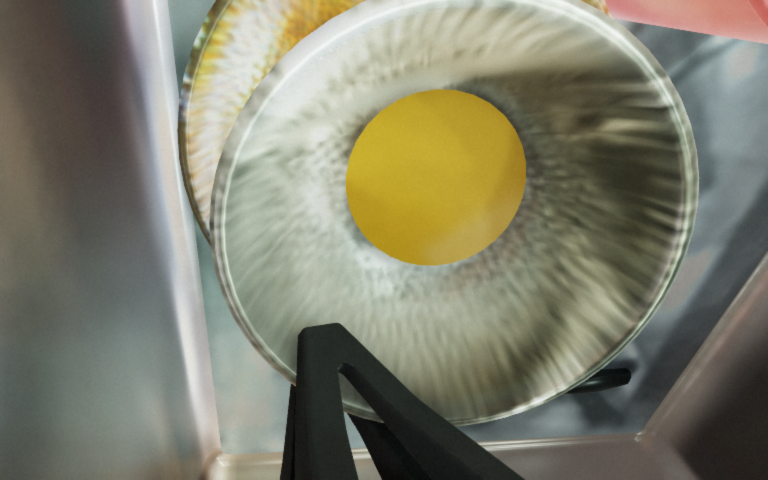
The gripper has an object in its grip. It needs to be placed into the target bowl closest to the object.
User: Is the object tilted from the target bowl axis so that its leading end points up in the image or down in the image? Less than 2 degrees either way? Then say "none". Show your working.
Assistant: Leading end at [426, 198]
30 mm back along its center line: [439, 231]
If it were straight, that would be at [450, 237]
The difference has a component of 6.6 px up in the image
At about 3.05 px/mm, that's 6.6 / 3.05 = 2.2 mm
Its tail end leans asin(2.2 / 30) = 4° that way, so its leading end points down in the image
Answer: down
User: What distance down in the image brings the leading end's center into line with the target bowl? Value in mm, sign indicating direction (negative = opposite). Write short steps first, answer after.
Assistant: Leading end at [426, 198], target bowl at [416, 178]
Gap along the axis ≈ 15.0 mm
Pushed straight in, it lands at [417, 184]
Its miss has a component of 5.8 px down in the image
Scale that way ≈ 2.4 px/mm
Offset = 5.8 / 2.4 = 2.4 mm
Answer: -2.4
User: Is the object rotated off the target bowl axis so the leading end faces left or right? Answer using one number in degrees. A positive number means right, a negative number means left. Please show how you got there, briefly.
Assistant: Leading end at [426, 198]
30 mm back along its center line: [439, 231]
If it were straight, that would be at [450, 237]
The difference has a component of 10.9 px left
At about 3.34 px/mm, that's 10.9 / 3.34 = 3.3 mm
Its tail end leans asin(3.3 / 30) = 6° that way, so its leading end points right
Answer: 6
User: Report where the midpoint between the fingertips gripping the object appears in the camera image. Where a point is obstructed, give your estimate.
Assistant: [316, 332]
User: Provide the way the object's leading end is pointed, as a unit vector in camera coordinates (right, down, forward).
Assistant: [-0.03, -0.42, 0.91]
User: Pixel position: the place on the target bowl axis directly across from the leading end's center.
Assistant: [425, 192]
